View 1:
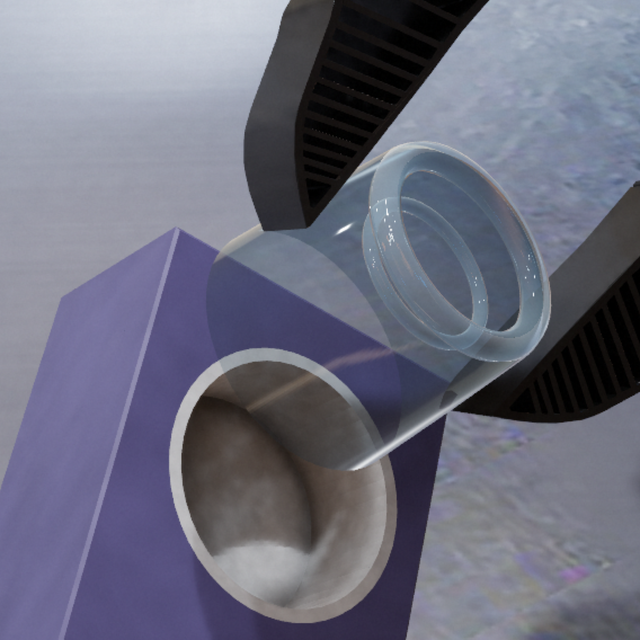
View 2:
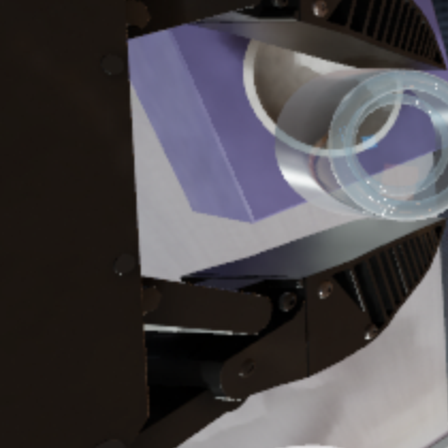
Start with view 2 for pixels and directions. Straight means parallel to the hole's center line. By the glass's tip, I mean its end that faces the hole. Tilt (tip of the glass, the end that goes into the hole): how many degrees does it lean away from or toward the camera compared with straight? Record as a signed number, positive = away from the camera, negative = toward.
12°

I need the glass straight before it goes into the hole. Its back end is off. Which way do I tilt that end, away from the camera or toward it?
Away from the camera.

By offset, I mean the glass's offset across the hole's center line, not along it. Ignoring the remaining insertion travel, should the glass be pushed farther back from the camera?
Yes.

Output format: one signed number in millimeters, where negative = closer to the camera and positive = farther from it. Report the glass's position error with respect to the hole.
-6.8

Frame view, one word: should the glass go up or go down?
up
